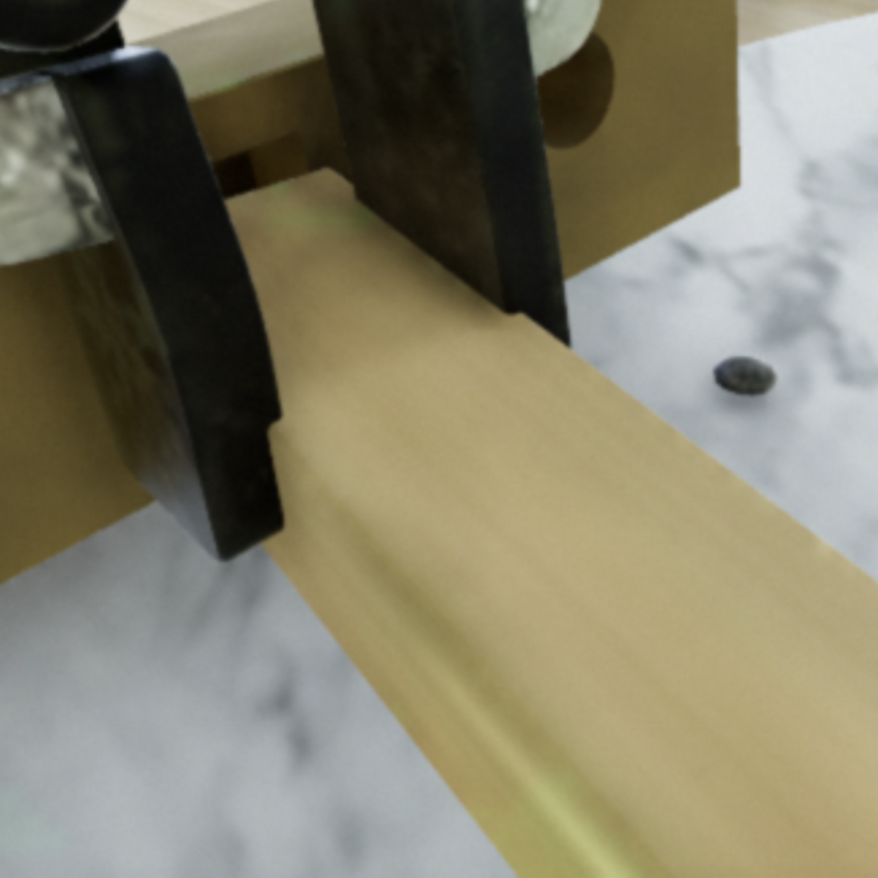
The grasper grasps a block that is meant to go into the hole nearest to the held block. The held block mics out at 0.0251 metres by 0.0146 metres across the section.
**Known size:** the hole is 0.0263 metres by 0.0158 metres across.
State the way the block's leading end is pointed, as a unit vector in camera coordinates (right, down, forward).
[-0.62, -0.47, 0.63]
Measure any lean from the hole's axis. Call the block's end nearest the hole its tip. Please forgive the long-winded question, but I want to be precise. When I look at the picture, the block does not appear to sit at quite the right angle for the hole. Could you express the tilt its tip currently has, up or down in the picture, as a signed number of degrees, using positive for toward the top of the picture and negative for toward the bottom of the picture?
+13°
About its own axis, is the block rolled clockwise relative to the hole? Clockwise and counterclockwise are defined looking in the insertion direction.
yes
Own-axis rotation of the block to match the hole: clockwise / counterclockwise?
counterclockwise
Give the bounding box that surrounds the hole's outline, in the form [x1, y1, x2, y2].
[60, 130, 329, 358]
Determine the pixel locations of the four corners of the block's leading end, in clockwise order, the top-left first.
[99, 235], [329, 164], [326, 277], [115, 358]
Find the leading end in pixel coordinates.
[225, 258]
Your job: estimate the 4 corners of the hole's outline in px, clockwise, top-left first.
[60, 220], [299, 130], [329, 258], [110, 358]
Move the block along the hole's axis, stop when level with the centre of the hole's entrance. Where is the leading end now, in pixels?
[208, 246]
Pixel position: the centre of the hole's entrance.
[207, 241]
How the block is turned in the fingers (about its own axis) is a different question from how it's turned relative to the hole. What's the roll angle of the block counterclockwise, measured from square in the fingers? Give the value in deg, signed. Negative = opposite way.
-4
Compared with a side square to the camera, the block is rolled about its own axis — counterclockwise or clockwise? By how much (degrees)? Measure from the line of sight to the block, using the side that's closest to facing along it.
34 deg clockwise
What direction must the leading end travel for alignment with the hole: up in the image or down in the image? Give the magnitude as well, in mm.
1 mm up
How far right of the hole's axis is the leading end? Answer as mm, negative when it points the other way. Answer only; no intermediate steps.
0
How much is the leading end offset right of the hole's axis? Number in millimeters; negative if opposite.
0
